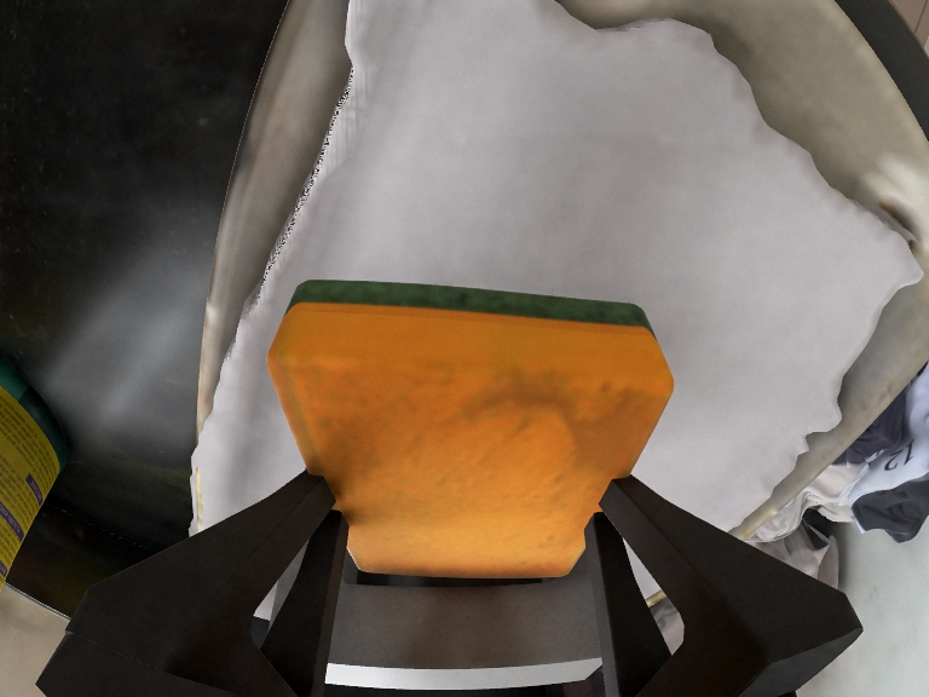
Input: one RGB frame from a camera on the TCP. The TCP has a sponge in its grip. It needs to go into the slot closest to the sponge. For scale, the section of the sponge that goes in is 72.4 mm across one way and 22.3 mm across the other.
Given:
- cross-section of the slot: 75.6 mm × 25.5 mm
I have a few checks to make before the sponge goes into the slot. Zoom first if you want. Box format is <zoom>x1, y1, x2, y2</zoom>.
<zoom>200, 140, 730, 670</zoom>
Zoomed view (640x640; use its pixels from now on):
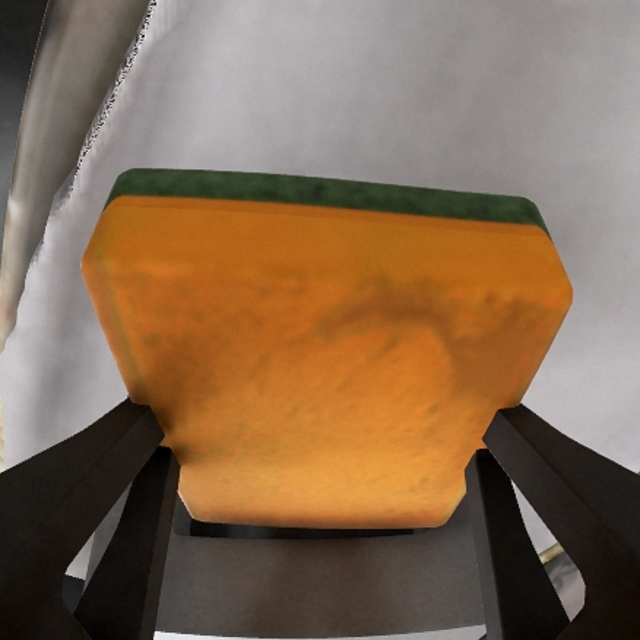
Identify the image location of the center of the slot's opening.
[300, 501]
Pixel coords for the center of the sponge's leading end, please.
[319, 495]
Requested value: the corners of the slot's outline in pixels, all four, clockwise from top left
[180, 463], [420, 461], [432, 533], [169, 535]
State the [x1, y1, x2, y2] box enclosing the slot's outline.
[169, 461, 432, 535]
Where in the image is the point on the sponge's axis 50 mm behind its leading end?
[326, 412]
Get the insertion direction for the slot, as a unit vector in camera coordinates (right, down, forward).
[-0.01, 0.80, 0.60]
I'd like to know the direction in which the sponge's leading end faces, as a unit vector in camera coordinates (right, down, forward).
[-0.03, 0.72, 0.69]
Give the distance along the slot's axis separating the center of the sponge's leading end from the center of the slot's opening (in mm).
5 mm
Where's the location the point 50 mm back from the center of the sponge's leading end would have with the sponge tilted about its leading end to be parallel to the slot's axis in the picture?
[322, 389]
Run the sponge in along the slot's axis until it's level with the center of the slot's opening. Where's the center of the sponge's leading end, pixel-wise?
[318, 503]
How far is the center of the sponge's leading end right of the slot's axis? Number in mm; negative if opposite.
5
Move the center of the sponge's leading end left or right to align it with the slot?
Left
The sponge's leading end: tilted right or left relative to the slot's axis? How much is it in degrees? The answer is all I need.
Left, 1°
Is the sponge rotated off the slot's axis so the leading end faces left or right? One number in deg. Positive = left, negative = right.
1
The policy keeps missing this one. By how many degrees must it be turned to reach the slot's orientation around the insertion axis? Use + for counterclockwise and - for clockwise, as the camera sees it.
2°
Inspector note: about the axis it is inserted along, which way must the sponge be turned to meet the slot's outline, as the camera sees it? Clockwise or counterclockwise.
counterclockwise
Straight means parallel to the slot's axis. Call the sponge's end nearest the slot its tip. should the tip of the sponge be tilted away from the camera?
no
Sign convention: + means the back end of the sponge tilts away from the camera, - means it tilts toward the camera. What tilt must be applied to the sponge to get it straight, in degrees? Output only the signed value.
+7
